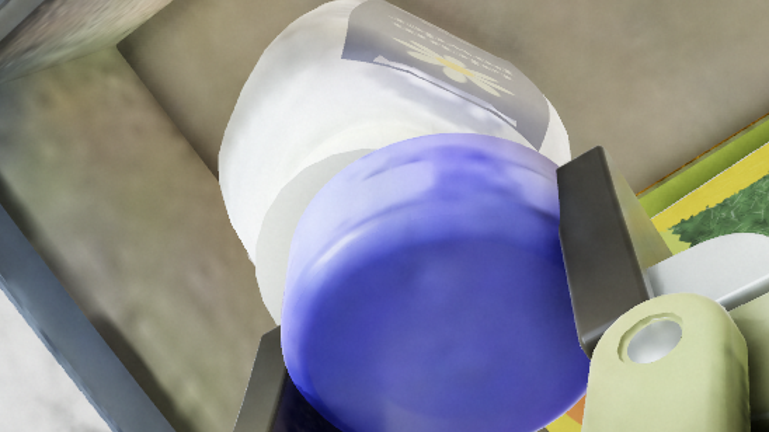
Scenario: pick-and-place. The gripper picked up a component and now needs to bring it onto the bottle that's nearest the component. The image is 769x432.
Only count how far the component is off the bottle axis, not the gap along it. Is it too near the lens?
Yes

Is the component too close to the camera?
Yes.

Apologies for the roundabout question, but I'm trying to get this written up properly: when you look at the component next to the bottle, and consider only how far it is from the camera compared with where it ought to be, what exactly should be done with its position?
Move it farther from the camera

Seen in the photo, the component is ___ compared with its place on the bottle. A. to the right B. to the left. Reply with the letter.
A

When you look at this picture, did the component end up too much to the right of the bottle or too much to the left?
right

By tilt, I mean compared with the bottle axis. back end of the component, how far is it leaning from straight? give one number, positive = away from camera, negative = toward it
+17°

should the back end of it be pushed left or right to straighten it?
left

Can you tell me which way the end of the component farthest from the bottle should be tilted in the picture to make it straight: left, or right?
Left

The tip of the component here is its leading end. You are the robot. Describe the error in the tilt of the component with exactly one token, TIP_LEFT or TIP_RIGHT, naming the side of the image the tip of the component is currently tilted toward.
TIP_LEFT
